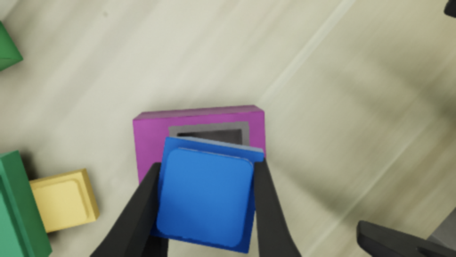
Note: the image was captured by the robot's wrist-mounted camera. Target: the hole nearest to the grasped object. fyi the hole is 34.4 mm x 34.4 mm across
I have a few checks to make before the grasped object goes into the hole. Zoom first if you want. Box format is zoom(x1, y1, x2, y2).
zoom(90, 17, 330, 257)
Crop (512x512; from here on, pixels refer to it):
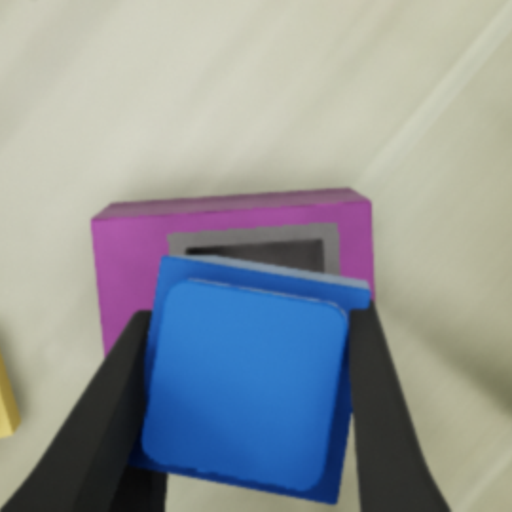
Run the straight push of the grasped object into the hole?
No. Swing the grasped object's tail end 10 deg right and 11 deg down in the image, pivoting on its leading end. Twist it 12 deg counterclockwise, as seen from its tail end. Shift the grasped object 2 mm left and 3 mm down in the image. Then guide it straight in.
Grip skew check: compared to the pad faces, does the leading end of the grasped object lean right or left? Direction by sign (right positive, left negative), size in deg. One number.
0
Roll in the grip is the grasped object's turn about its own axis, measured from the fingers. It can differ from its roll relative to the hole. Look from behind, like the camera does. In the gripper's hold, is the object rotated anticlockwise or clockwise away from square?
It's rotated clockwise by 11 degrees.
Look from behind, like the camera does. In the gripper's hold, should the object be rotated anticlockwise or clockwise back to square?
It should be rotated anticlockwise by 11 degrees.
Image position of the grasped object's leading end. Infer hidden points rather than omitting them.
[276, 347]
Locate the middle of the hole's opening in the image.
[258, 310]
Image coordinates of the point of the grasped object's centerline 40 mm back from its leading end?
[245, 380]
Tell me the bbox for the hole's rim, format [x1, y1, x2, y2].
[184, 238, 329, 381]
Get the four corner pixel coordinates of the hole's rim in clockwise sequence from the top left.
[184, 248], [323, 238], [329, 370], [195, 381]
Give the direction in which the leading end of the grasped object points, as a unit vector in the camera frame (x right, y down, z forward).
[0.09, 0.02, 1.00]
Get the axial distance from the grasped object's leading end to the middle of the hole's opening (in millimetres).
40 mm
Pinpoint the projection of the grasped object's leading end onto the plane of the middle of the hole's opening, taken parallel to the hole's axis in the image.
[265, 298]
